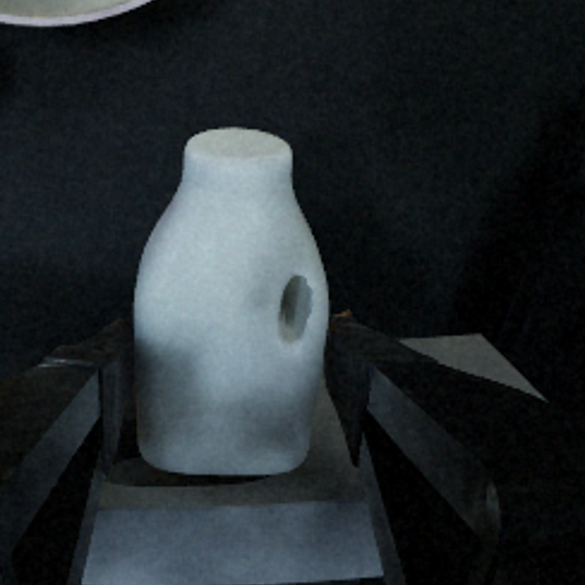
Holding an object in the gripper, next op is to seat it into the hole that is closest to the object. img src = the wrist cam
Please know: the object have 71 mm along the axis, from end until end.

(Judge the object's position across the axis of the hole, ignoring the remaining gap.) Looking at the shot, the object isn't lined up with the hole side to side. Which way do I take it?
Left
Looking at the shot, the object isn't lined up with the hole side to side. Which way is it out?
Right
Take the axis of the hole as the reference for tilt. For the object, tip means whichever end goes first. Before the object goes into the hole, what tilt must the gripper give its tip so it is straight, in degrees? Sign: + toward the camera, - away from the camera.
+15.2°
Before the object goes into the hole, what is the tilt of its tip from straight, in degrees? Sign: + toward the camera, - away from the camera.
-15.2°
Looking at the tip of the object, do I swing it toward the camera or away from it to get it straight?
Toward
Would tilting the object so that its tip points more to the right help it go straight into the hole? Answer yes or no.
yes
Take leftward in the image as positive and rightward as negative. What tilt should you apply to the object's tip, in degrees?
-3.5°
